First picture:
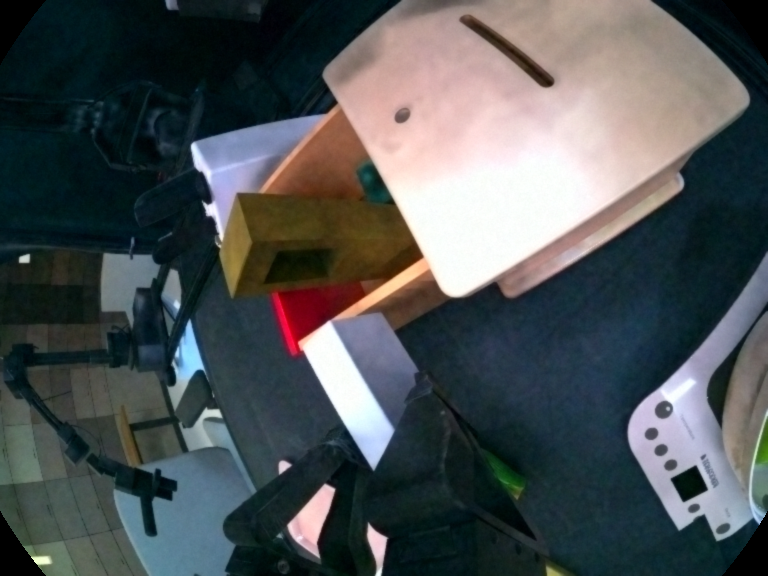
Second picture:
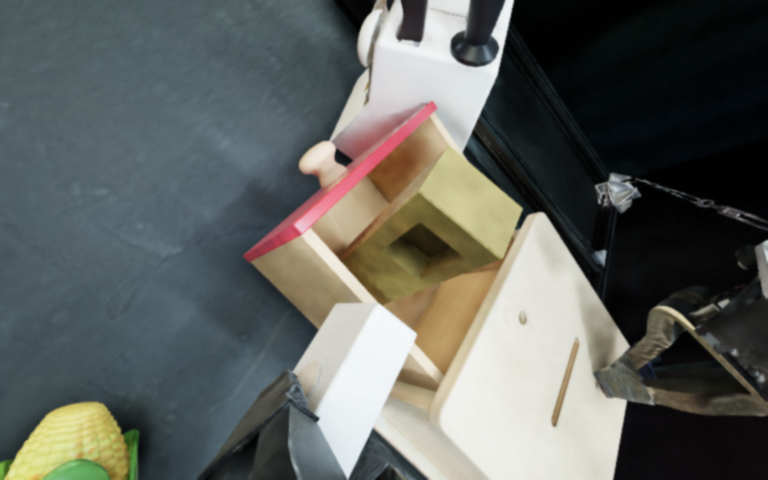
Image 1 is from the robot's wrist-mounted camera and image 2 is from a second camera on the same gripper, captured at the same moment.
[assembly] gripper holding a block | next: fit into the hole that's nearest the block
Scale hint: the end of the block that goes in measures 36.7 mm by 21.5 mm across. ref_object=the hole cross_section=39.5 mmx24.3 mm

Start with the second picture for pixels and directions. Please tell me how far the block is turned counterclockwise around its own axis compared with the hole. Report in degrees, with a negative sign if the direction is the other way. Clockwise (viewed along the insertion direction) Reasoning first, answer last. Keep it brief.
Across its leading end, its midline runs from (354, 301) to (392, 330)
Matched to the hole, that would run from (352, 302) to (394, 331)
So it's rolled about 12° clockwise
=> -12

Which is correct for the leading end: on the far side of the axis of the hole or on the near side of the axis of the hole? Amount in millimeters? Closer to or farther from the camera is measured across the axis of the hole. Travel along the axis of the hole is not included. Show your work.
The second picture: leading end at (373, 316), hole at (418, 254)
The first picture: leading end at (343, 328), hole at (307, 265)
Let g be the gap along the axis, d the offset away from the second picture's camera, and s the offset to the right in the second picture
s ≈ -3.3 mm
In the second picture it looks 31.3 mm out along the axis: 0.86 g + 0.51 d + 0.01 s = 31.3
In the first picture it looks 2.4 mm across the axis (right is positive): 0.93 d + 0.36 s = 2.4
Solving: g = 34.1 mm, d = 3.9 mm
=> far side, 3.9 mm

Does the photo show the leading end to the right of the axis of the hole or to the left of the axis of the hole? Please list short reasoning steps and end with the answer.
Leading end at (373, 316), hole at (418, 254)
Gap along the axis ≈ 34.1 mm
Pushed straight in, it lands at (410, 254)
Its miss has a component of 7.4 px left
Scale that way ≈ 2.2 px/mm
Offset = 7.4 / 2.2 = 3.4 mm
=> left

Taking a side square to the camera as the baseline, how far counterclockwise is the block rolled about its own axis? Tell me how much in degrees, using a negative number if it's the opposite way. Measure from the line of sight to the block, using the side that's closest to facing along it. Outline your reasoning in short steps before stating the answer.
Across its leading end, its midline runs from (354, 301) to (392, 330)
Square to the camera, that would run from (351, 303) to (396, 330)
So it's rolled about 27° clockwise
=> -27

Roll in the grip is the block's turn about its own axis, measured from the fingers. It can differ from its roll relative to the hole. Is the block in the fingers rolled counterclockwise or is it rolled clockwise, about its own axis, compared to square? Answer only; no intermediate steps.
counterclockwise
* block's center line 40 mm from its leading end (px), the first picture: (390, 406)
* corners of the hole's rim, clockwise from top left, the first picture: (278, 250), (351, 247), (330, 276), (262, 284)
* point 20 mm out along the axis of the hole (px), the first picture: (324, 300)
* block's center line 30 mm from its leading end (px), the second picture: (334, 386)
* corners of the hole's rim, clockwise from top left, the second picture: (380, 251), (419, 221), (465, 258), (418, 280)
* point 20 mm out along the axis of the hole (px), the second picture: (398, 290)
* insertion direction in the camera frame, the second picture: [0.48, -0.73, 0.50]
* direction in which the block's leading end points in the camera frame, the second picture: [0.47, -0.76, 0.45]
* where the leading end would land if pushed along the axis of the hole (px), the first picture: (314, 267)

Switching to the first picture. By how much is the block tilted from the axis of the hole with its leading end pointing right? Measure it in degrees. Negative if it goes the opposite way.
-3

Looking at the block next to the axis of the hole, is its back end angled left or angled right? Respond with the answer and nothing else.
right
